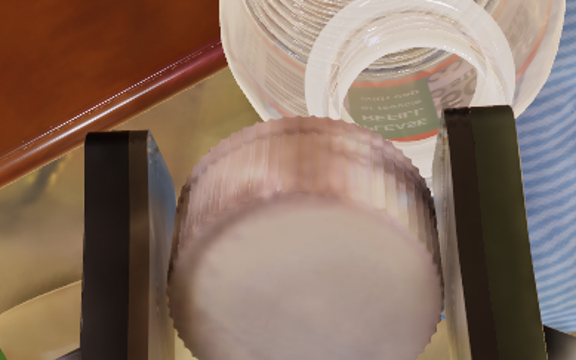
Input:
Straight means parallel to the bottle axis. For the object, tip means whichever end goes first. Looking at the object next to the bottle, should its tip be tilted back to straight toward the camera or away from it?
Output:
Its tip should be tilted back away from the camera.
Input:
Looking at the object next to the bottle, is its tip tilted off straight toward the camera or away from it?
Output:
Its tip is tilted off toward the camera.
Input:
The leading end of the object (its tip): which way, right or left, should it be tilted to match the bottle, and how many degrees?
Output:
Left, 2°
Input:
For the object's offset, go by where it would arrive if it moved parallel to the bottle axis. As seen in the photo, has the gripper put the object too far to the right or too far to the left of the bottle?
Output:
It has put it too far to the left.
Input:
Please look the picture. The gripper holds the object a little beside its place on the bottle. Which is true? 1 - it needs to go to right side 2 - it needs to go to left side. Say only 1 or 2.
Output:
1
